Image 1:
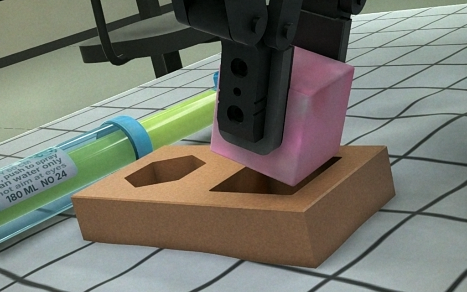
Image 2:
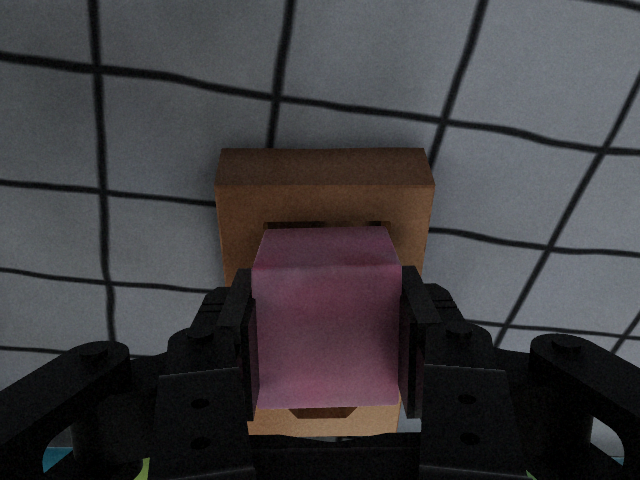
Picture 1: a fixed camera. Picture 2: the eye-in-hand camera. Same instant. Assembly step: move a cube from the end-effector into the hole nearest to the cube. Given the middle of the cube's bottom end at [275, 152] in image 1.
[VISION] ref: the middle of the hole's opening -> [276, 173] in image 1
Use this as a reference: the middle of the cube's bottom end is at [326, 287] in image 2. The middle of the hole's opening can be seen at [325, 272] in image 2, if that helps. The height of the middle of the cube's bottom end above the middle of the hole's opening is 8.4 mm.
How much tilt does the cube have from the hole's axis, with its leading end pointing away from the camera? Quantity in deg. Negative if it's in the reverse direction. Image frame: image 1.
13

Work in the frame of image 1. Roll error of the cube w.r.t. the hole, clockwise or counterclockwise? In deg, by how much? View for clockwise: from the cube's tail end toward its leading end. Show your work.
Across its leading end, its midline runs from [235, 135] to [317, 169]
Matched to the hole, that would run from [235, 135] to [317, 170]
So it's rolled about 2° counterclockwise
So: 2° counterclockwise

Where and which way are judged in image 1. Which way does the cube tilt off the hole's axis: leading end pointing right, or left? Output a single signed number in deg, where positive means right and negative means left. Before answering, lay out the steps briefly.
Leading end at [275, 152]
10 mm back along its center line: [278, 127]
If it were straight, that would be at [269, 126]
The difference has a component of 8.7 px right
At about 2.82 px/mm, that's 8.7 / 2.82 = 3.1 mm
Its tail end leans asin(3.1 / 10) = 18° that way, so its leading end points left
So: -18

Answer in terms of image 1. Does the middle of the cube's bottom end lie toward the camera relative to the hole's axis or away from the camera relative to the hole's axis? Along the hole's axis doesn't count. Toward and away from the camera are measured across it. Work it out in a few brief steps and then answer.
Image 1: leading end at [275, 152], hole at [276, 173]
Image 2: leading end at [326, 287], hole at [325, 272]
Let g be the gap along the axis, d the offset away from image 1's camera, and s the offset to the right in image 1
s ≈ 1.4 mm
In image 1 it looks 7.6 mm out along the axis: 0.95 g + 0.32 d = 7.6
In image 2 it looks 0.0 mm across the axis (right is positive): -0.82 d - 0.57 s = 0.0
Solving: g = 8.3 mm, d = -1.0 mm
So: toward

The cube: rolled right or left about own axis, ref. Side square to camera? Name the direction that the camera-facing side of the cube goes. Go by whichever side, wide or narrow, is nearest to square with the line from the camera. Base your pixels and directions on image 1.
left
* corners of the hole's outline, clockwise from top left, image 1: [207, 191], [262, 155], [344, 156], [292, 195]
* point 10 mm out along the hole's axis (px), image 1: [270, 148]
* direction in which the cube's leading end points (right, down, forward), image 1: [-0.10, 0.87, 0.48]
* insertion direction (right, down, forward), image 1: [0.22, 0.94, 0.27]
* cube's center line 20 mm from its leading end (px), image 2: [327, 315]
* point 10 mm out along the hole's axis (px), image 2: [326, 295]
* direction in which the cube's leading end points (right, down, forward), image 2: [-0.01, -0.28, 0.96]
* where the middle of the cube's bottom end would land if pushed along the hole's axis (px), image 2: [325, 267]
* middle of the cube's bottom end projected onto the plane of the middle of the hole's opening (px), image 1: [280, 173]
